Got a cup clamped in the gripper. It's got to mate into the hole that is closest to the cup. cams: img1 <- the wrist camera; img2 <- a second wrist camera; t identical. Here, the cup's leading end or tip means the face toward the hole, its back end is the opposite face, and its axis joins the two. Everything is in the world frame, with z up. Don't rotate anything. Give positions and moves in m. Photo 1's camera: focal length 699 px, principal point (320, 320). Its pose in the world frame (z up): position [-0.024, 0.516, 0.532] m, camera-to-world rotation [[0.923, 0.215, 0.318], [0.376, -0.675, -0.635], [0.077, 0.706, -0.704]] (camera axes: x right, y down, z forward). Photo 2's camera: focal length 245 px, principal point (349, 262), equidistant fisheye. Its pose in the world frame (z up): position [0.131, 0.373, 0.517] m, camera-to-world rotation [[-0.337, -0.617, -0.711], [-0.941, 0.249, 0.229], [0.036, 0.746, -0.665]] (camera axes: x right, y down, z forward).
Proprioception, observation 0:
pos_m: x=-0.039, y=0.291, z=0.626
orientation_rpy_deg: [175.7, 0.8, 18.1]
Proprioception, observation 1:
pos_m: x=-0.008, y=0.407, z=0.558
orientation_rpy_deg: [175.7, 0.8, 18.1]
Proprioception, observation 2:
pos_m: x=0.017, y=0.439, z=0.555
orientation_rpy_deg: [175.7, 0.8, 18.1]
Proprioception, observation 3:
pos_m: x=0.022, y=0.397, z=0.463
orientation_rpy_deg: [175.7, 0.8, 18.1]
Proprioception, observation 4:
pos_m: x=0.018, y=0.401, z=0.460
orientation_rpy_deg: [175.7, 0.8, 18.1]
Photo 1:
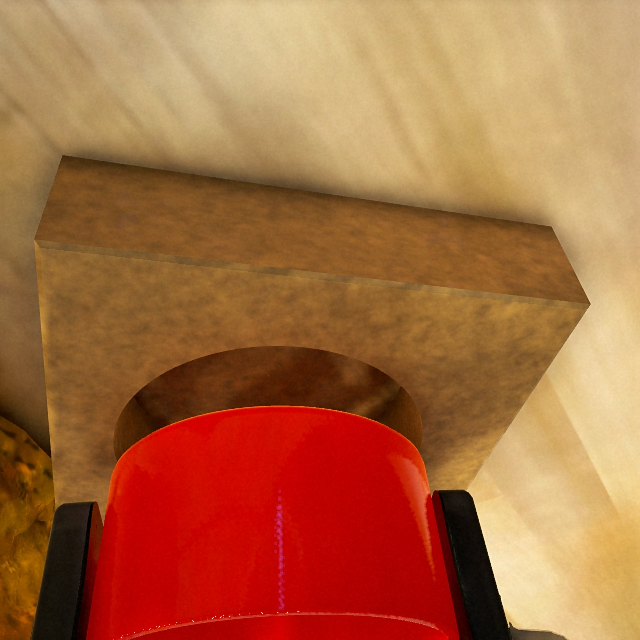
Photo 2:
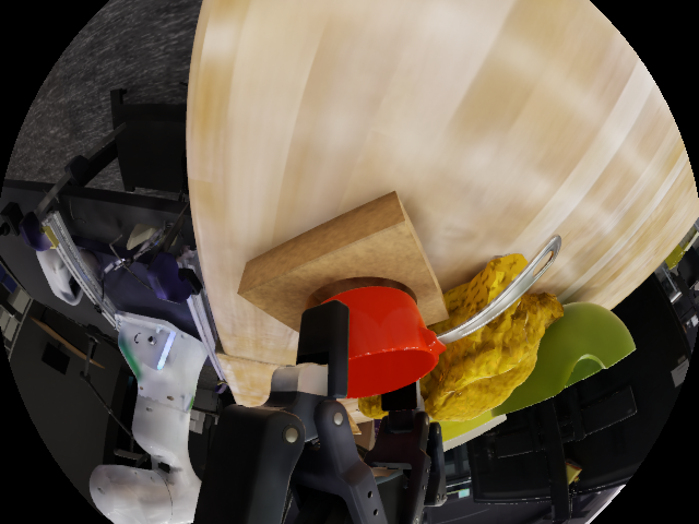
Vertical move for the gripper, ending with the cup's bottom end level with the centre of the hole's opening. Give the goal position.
x=0.018, y=0.401, z=0.454
